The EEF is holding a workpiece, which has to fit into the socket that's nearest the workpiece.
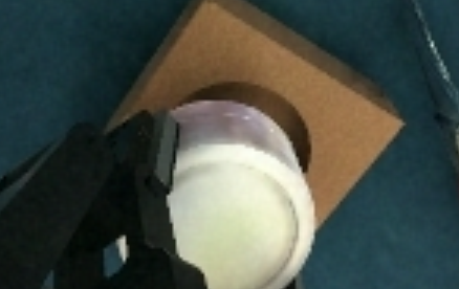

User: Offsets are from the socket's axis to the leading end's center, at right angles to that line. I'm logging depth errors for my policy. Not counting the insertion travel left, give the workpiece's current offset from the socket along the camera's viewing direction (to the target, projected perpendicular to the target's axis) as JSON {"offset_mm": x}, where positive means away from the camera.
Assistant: {"offset_mm": -3.2}
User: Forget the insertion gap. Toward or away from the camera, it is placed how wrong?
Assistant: Too much toward the camera
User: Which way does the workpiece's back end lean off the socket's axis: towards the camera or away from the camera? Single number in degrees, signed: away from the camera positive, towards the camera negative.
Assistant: -2.4
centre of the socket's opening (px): (233, 153)
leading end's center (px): (212, 177)
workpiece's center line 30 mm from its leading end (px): (217, 232)
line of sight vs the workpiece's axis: 31.7 degrees
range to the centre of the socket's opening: 21.9 cm
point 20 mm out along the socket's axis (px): (235, 184)
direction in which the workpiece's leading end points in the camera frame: [-0.09, -0.23, 0.97]
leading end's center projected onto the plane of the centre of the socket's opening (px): (212, 146)
